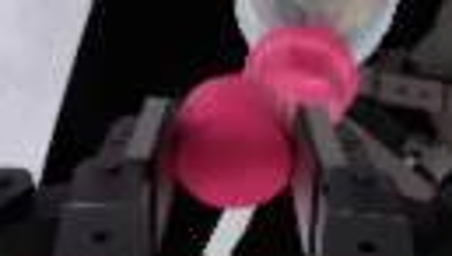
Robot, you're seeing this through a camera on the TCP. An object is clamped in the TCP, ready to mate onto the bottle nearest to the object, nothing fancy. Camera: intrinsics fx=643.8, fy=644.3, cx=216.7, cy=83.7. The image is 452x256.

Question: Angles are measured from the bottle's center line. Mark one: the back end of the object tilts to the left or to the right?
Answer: right
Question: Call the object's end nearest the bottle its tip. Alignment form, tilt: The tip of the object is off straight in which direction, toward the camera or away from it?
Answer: The tip is off straight by 7° away from the camera.
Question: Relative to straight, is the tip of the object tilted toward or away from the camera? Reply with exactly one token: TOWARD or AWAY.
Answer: AWAY
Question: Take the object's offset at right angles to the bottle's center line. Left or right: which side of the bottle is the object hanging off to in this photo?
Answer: left
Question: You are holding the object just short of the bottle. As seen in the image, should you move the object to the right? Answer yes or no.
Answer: Yes
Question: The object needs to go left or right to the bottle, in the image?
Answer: Right
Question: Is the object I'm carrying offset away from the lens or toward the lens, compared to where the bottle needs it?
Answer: It's offset away from the lens.
